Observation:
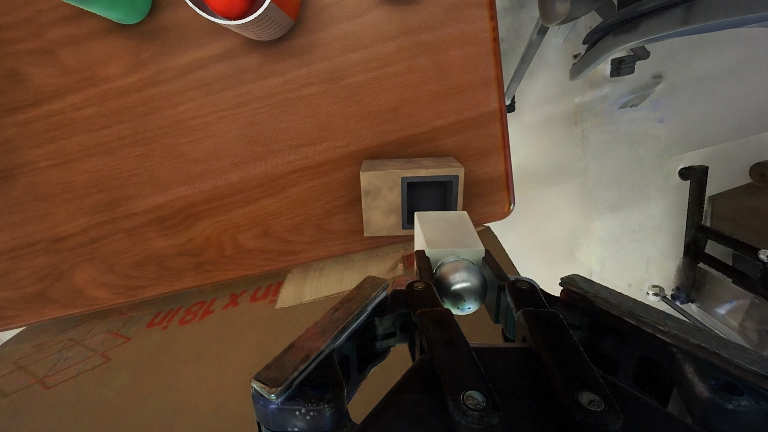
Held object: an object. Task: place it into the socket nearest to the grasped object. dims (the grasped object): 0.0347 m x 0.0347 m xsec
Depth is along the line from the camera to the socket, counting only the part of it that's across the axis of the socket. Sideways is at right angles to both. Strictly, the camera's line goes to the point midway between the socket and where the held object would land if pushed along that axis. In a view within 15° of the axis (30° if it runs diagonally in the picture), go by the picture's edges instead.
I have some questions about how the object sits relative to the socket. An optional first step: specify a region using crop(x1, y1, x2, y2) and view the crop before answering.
crop(330, 150, 540, 360)
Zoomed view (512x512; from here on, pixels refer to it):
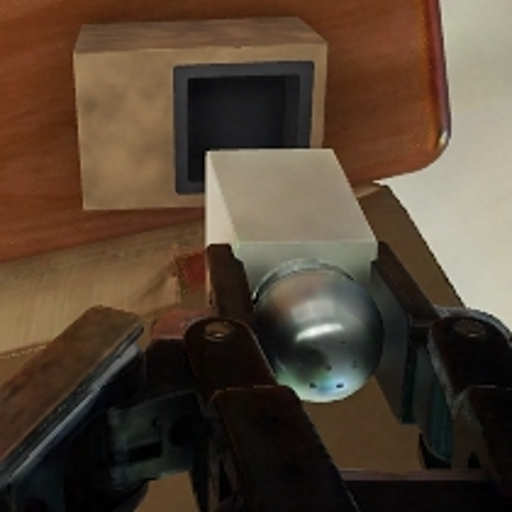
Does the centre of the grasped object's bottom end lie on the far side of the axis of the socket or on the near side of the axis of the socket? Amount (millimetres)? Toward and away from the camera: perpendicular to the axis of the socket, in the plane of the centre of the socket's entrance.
11.6 mm to the far side
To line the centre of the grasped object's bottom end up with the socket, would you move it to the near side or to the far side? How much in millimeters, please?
11.6 mm to the near side
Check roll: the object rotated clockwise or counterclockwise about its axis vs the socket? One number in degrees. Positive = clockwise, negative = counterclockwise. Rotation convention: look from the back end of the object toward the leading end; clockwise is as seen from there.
0
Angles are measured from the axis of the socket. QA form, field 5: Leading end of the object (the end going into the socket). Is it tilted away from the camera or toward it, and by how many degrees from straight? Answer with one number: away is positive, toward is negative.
4°
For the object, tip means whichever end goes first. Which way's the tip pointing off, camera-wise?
Away from the camera.
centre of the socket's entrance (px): (242, 129)
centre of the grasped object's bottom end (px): (267, 207)
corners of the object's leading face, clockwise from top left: (206, 149), (333, 147), (326, 262), (205, 263)
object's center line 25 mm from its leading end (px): (281, 243)
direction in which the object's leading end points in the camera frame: [0.04, -0.30, 0.95]
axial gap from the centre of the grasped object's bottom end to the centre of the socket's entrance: 34.7 mm
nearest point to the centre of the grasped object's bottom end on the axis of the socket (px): (260, 169)
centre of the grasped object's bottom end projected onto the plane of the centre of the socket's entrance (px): (249, 162)
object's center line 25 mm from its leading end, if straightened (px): (284, 249)
